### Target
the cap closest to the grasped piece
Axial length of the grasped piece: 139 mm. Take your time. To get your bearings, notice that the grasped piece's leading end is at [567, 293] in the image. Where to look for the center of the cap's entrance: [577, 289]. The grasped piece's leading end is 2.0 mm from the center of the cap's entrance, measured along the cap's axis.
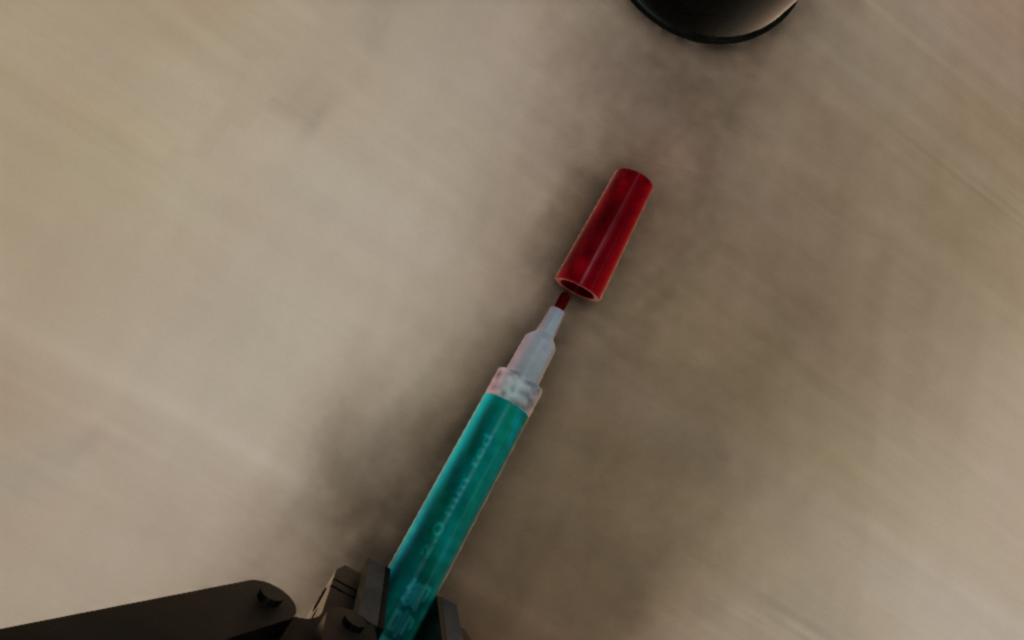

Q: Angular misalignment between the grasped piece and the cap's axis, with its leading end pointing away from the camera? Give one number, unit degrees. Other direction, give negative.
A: 12

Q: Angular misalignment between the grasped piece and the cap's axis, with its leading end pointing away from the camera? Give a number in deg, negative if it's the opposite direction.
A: 12

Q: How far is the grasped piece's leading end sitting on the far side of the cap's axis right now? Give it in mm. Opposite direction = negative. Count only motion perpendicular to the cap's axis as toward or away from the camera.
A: 3.5
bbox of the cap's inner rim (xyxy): [560, 280, 593, 298]
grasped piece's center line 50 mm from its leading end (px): [497, 423]
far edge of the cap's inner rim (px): [575, 292]
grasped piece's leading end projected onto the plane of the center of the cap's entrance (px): [569, 288]
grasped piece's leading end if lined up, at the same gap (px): [574, 294]
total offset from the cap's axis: 4.3 mm
